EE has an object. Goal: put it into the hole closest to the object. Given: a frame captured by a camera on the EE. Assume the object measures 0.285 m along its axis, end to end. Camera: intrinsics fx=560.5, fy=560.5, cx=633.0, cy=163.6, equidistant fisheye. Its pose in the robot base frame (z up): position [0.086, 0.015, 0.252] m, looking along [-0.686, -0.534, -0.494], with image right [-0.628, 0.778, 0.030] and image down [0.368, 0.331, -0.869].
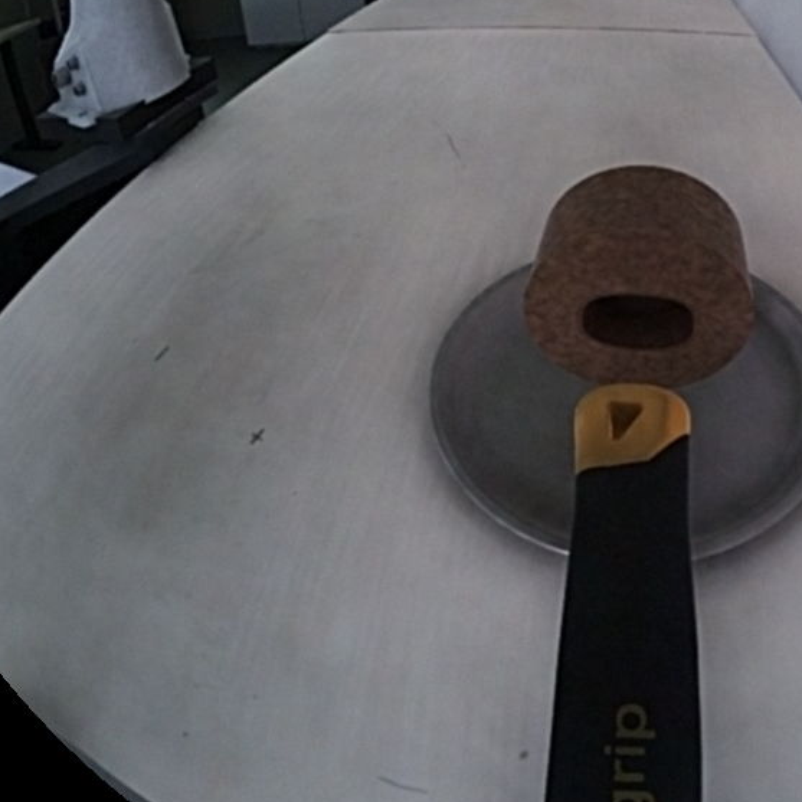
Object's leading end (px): (632, 400)
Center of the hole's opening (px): (637, 323)
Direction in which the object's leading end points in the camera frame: [0.03, -0.40, 0.92]
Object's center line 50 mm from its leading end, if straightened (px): (622, 537)

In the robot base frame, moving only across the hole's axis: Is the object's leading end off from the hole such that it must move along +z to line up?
Yes

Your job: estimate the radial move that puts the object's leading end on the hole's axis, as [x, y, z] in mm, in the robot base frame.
[0.0, 0.0, 7.7]

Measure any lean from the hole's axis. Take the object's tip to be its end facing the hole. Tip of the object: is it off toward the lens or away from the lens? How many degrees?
Away from the lens, 6°

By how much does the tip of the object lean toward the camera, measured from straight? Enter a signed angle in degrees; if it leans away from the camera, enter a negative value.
-6°

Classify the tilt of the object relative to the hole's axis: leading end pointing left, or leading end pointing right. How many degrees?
Left, 1°

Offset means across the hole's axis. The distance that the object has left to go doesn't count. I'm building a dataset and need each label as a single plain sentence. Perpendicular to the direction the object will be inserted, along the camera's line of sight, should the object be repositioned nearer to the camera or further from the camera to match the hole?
It should be repositioned nearer to the camera.

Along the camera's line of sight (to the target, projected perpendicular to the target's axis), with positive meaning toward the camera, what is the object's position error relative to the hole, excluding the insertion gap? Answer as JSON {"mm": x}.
{"mm": -8}

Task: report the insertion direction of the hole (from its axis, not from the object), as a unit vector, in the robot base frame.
[-0.81, -0.58, 0.00]
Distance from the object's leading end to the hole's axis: 8 mm
